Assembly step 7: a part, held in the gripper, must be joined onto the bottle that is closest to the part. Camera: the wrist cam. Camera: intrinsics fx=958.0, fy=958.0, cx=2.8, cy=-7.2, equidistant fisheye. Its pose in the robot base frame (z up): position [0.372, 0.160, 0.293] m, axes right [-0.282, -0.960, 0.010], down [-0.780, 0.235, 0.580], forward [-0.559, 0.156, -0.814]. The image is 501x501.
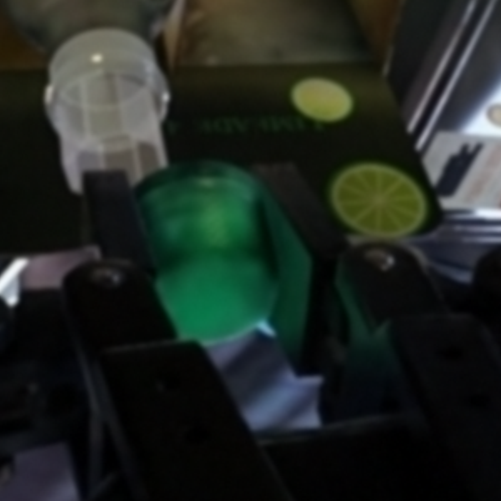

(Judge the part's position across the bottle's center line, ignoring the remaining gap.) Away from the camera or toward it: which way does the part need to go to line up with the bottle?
away

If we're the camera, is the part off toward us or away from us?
toward us

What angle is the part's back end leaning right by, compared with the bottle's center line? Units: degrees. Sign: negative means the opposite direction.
-1

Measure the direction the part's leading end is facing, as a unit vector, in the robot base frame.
[-0.01, -0.01, -1.00]

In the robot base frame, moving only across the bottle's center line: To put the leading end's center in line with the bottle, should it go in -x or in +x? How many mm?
6.4 mm -x

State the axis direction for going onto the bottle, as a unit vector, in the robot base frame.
[0.00, 0.00, -1.00]

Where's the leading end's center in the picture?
(190, 210)

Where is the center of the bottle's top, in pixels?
(116, 167)

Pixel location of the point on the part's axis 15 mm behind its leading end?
(202, 277)

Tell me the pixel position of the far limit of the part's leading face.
(195, 254)

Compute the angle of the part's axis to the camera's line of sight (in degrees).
49

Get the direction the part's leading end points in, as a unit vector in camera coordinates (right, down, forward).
[0.00, -0.57, 0.82]

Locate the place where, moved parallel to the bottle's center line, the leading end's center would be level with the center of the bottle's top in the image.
(174, 130)

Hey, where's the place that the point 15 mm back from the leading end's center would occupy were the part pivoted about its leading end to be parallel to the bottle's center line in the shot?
(203, 277)
